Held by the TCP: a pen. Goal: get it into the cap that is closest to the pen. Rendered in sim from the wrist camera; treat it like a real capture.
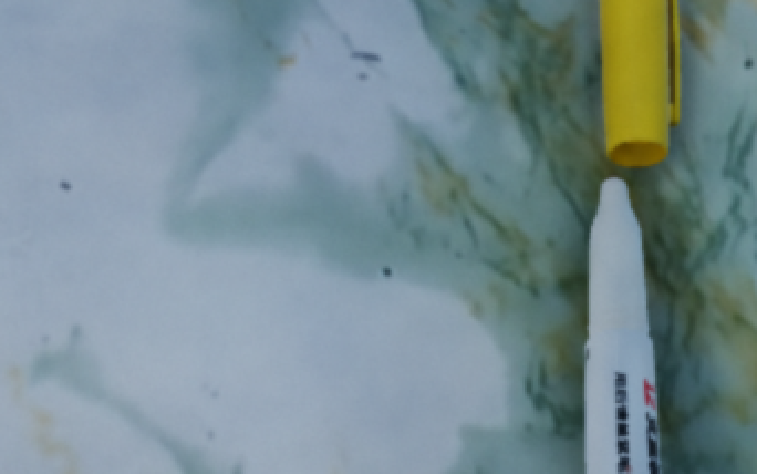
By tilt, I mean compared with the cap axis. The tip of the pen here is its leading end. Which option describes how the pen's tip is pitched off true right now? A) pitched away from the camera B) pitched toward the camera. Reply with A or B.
A

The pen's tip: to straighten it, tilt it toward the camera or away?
Toward, by 15°.

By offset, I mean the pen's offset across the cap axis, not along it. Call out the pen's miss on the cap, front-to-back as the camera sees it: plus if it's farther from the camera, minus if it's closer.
-3.8 mm

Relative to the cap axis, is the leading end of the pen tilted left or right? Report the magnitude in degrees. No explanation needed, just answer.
Left, 1°

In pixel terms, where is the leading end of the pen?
[613, 174]

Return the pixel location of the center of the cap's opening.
[637, 154]

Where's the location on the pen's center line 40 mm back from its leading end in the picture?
[620, 389]

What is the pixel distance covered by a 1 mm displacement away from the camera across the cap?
2.8

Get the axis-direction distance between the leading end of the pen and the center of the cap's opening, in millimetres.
5.4 mm

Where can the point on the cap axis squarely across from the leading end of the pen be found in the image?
[638, 183]

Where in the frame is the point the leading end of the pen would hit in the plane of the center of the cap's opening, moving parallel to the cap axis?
[612, 144]
